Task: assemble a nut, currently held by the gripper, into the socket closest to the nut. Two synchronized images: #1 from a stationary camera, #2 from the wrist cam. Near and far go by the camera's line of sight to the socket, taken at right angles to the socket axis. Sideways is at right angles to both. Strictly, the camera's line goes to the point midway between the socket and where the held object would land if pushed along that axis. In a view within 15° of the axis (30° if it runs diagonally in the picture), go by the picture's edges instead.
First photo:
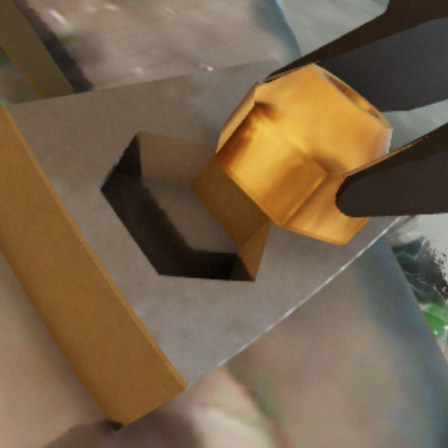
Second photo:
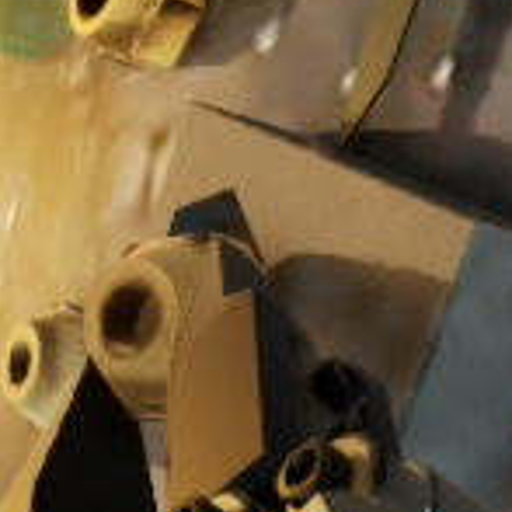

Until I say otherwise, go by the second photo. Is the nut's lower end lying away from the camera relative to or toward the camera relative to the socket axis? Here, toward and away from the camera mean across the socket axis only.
toward
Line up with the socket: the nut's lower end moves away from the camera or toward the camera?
away
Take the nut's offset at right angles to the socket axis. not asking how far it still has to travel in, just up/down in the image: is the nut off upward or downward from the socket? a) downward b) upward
a
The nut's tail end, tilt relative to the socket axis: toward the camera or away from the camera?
toward
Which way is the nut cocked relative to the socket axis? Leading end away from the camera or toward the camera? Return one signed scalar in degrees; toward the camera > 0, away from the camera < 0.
-18
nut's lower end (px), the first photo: [278, 186]
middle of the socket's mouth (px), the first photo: [193, 203]
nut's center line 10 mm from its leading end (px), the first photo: [318, 138]
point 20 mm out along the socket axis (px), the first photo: [266, 112]
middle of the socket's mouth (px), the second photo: [201, 278]
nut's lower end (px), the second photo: [211, 335]
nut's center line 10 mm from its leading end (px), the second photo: [168, 326]
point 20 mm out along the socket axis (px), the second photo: [87, 254]
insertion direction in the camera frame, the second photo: [0.82, 0.24, 0.52]
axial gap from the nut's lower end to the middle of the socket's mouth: 0.0042 m
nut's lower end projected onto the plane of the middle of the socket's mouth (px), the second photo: [234, 339]
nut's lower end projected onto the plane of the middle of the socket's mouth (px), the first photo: [263, 202]
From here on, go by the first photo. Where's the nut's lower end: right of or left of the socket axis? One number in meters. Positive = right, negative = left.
0.0080
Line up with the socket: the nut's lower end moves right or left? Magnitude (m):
0.0080 m left
